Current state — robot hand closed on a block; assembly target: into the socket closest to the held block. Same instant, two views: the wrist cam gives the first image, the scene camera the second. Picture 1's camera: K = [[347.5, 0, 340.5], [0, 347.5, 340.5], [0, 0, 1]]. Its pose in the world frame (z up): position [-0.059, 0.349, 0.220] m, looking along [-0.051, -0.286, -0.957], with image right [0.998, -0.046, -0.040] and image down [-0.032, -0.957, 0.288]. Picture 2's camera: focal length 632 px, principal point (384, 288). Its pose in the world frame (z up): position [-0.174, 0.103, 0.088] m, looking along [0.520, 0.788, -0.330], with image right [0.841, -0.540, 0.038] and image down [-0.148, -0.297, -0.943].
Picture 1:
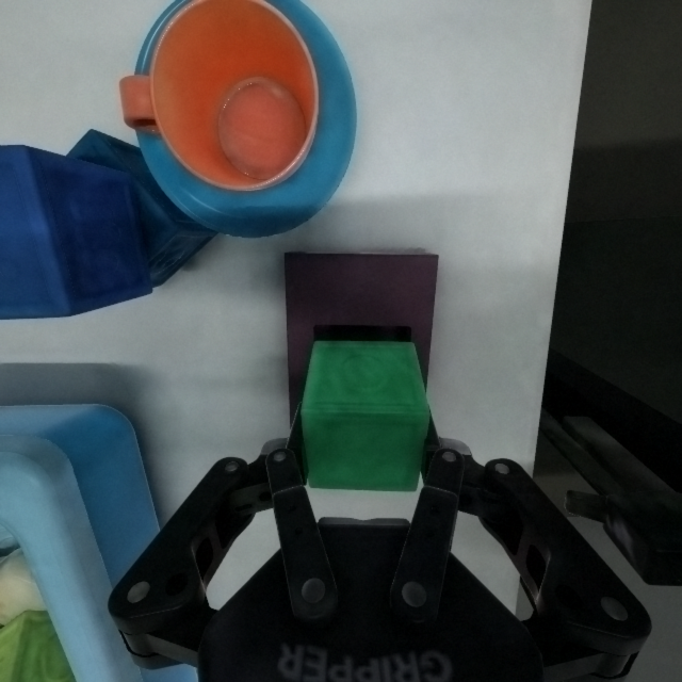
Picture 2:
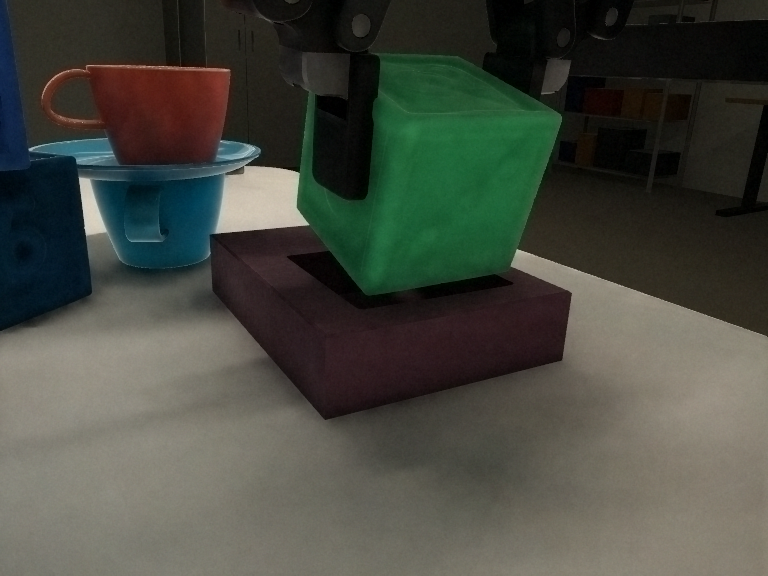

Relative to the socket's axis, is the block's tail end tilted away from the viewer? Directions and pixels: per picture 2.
no

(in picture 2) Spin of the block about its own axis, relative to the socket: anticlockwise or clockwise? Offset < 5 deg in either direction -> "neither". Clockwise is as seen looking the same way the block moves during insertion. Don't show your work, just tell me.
neither

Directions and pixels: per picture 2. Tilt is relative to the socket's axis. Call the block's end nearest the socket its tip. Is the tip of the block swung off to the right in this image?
No.

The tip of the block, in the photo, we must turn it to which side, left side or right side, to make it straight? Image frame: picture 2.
right
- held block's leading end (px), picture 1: (362, 378)
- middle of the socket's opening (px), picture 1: (361, 371)
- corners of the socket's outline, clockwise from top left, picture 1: (313, 324), (412, 326), (405, 415), (314, 413)
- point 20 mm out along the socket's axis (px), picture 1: (361, 385)
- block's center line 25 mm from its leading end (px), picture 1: (362, 410)
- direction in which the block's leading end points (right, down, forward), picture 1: [0.05, -0.55, 0.83]
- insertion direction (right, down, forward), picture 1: [0.04, -0.29, 0.96]
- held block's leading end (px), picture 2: (399, 240)
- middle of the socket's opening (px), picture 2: (395, 269)
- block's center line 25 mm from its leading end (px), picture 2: (414, 171)
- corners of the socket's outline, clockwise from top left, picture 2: (284, 255), (420, 240), (517, 284), (359, 310)
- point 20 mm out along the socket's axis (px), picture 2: (398, 211)
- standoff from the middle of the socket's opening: 10.2 mm
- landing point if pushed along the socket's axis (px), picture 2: (398, 269)
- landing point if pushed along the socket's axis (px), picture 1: (362, 372)

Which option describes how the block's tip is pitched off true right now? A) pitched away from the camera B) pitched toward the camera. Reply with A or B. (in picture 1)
B

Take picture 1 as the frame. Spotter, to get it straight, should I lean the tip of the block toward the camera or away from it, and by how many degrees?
Away from the camera, 16.6°
